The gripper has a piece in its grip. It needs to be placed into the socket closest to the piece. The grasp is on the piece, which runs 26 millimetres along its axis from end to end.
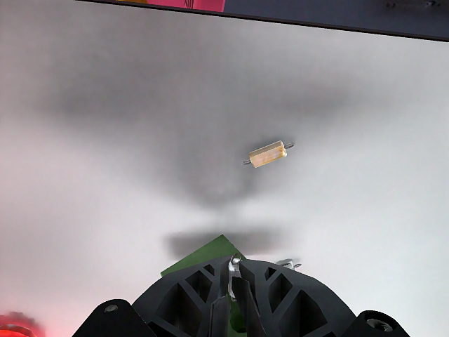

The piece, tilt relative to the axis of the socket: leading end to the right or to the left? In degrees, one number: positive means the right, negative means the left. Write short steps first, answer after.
Leading end at (236, 301)
20 mm back along its center line: (236, 265)
If it were straight, that would be at (231, 274)
The difference has a component of 6.4 px to the right
At about 2.42 px/mm, that's 6.4 / 2.42 = 2.6 mm
Its rear end leans asin(2.6 / 20) = 7° that way, so its leading end points to the left
Final answer: -7
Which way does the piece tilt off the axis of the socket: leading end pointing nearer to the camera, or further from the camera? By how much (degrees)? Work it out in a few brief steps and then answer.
If it were straight, the piece would be seen about 30° from end-on
It's seen about 42° from end-on
Its rear end leans 42 - 30 = 12° further from the camera, so its leading end points nearer to the camera
Final answer: Nearer, 12 deg
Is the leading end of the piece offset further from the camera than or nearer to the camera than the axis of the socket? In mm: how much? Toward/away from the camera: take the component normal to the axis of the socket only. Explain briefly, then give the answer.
Leading end at (236, 301), socket at (241, 321)
Gap along the axis ≈ 2.3 mm
Pushed straight in, it lands at (237, 304)
Its miss has a component of 17.5 px further from the camera
Scale that way ≈ 2.28 px/mm
Offset = 17.5 / 2.28 = 7.7 mm
Final answer: Further, 7.7 mm
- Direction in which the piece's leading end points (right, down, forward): [0.02, 0.93, 0.36]
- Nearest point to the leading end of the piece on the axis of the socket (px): (240, 318)
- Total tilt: 14 deg
